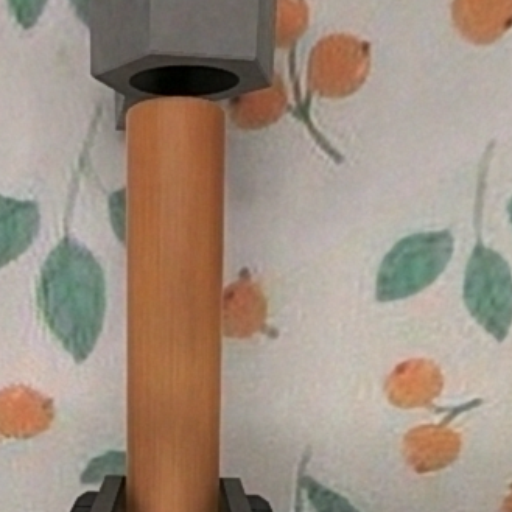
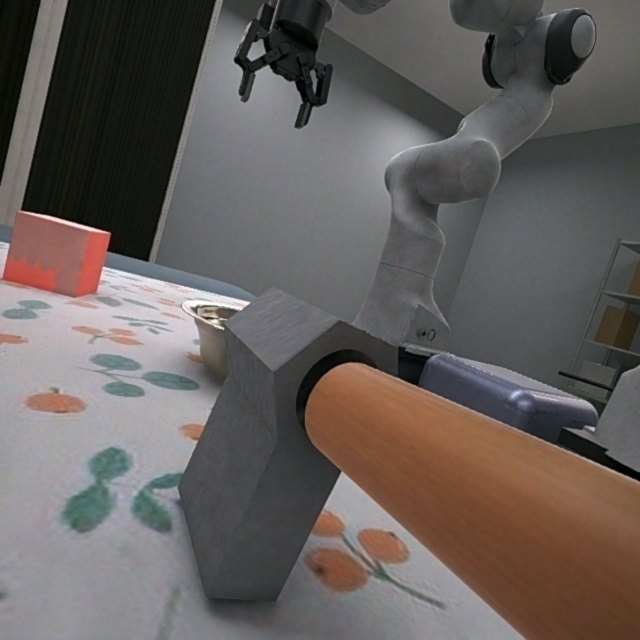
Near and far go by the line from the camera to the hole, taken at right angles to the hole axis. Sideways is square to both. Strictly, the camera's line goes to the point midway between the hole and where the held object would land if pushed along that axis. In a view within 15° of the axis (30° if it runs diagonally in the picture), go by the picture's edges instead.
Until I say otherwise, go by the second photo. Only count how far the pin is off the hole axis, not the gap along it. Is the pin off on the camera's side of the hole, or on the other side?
the camera's side
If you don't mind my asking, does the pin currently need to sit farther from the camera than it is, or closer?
farther
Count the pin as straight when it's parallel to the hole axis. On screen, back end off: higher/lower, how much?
Higher, 4°
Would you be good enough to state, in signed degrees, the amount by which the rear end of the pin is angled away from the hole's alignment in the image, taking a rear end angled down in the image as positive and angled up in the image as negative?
-4°
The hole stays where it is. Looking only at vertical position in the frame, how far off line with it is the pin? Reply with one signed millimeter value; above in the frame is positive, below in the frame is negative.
-1.7 mm
